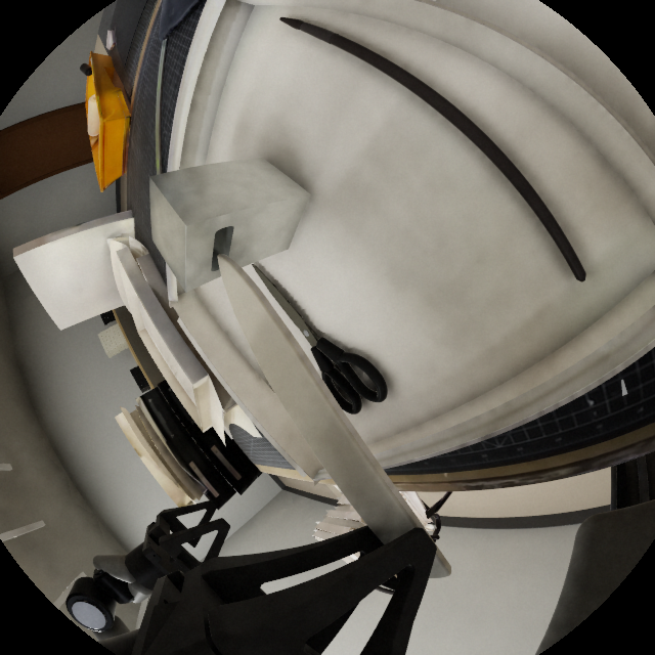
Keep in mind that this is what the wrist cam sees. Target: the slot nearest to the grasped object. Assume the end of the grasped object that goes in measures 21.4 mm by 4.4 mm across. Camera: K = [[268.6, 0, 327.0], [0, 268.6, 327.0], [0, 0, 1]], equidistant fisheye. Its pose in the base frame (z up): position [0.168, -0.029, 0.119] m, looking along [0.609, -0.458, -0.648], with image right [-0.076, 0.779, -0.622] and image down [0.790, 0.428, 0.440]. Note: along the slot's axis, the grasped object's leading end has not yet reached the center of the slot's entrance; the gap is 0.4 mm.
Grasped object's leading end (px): (220, 254)
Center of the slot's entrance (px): (221, 249)
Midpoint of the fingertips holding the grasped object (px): (404, 533)
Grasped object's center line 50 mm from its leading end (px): (269, 342)
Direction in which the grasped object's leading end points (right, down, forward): [-0.54, -0.81, 0.21]
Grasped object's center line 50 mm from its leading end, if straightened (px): (286, 330)
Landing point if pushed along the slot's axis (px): (220, 253)

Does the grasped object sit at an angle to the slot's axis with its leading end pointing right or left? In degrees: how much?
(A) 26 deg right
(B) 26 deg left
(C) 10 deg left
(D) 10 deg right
D

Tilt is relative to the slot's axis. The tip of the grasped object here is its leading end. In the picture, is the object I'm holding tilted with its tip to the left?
No

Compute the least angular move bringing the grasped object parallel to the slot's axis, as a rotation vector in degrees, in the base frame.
[-8, 4, 4]

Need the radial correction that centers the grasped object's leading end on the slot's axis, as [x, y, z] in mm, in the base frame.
[-2.0, 0.9, -0.6]

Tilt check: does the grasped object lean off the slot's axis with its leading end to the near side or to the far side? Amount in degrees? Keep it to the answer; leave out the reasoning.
Far side, 2 deg

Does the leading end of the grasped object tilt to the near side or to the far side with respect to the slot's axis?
Far side

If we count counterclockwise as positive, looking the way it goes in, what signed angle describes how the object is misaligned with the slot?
-15°

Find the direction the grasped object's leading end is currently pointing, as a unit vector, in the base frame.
[-0.48, -0.87, -0.15]

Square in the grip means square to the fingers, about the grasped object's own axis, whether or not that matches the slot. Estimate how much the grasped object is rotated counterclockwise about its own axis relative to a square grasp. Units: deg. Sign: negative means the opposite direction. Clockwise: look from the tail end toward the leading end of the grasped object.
-14
